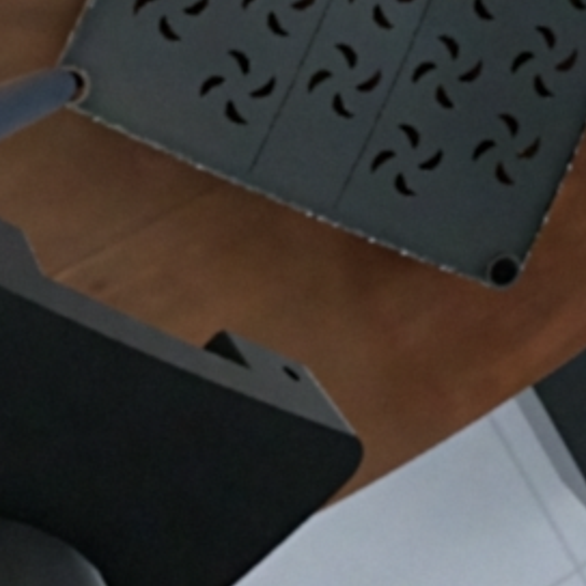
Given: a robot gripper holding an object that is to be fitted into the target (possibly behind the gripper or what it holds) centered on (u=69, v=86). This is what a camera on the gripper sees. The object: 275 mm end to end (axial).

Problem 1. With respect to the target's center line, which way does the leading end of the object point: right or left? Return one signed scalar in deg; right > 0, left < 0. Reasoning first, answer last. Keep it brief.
Leading end at (59, 84)
50 mm back along its center line: (28, 98)
If it were straight, that would be at (50, 98)
The difference has a component of 22.9 px left
At about 3.02 px/mm, that's 22.9 / 3.02 = 7.6 mm
Its tail end leans asin(7.6 / 50) = 9° that way, so its leading end points right
Answer: 9
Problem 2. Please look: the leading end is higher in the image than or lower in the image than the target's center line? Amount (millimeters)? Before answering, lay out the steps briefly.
Leading end at (59, 84), target at (69, 86)
Gap along the axis ≈ 32.3 mm
Pushed straight in, it lands at (63, 77)
Its miss has a component of 8.3 px up in the image
Scale that way ≈ 2.42 px/mm
Offset = 8.3 / 2.42 = 3.4 mm
Answer: Higher, 3.4 mm
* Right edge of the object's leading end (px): (75, 85)
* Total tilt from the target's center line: 9°
